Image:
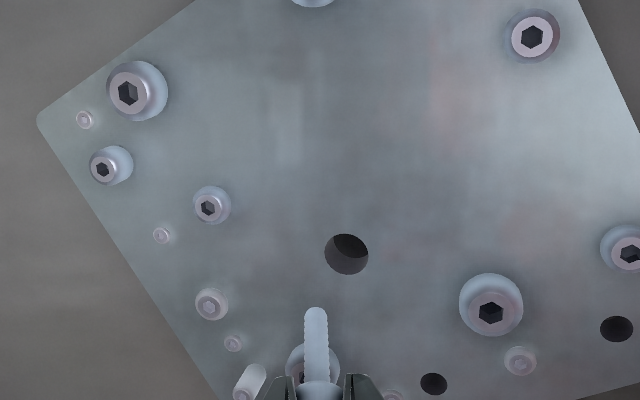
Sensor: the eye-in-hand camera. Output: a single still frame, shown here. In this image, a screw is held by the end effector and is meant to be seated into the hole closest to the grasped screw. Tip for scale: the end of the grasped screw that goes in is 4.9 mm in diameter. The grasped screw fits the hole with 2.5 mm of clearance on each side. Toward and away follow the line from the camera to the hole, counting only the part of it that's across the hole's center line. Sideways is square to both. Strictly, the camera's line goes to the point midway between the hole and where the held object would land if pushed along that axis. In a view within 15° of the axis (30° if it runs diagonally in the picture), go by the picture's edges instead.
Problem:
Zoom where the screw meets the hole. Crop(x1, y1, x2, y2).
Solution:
crop(160, 140, 420, 400)
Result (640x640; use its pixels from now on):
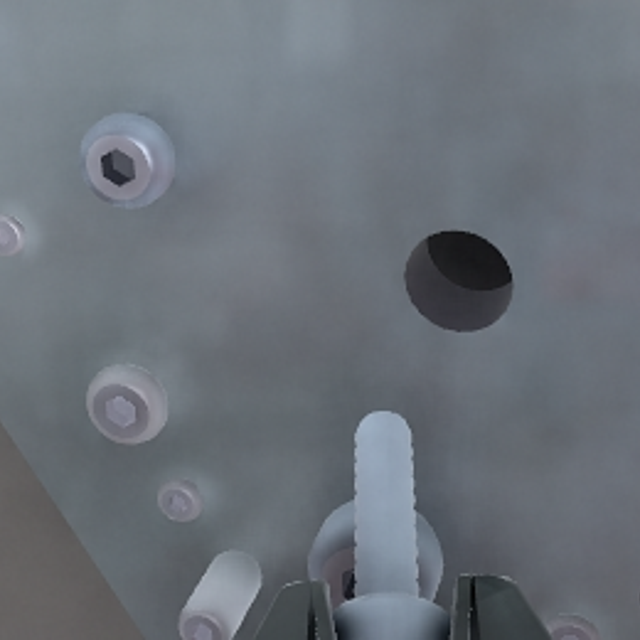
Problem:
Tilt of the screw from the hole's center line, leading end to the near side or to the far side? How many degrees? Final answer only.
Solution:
Near side, 3°
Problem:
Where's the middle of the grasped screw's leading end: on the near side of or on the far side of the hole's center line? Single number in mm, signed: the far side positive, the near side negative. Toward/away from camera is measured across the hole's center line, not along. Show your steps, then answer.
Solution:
Leading end at [383, 430], hole at [458, 281]
Gap along the axis ≈ 8.9 mm
Pushed straight in, it lands at [407, 381]
Its miss has a component of 112.2 px to the far side
Scale that way ≈ 9.58 px/mm
Offset = 112.2 / 9.58 = 11.7 mm
Answer: 11.7
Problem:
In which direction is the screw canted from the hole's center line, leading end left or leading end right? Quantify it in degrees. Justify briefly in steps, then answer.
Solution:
Leading end at [383, 430]
20 mm back along its center line: [387, 609]
If it were straight, that would be at [314, 568]
The difference has a component of 83.6 px right
At about 13.61 px/mm, that's 83.6 / 13.61 = 6.1 mm
Its tail end leans asin(6.1 / 20) = 18° that way, so its leading end points left
Answer: Left, 18°
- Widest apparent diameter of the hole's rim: 112 px
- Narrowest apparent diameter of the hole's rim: 99 px
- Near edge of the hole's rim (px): [480, 236]
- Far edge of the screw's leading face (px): [372, 450]
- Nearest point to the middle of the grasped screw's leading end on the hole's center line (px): [436, 325]
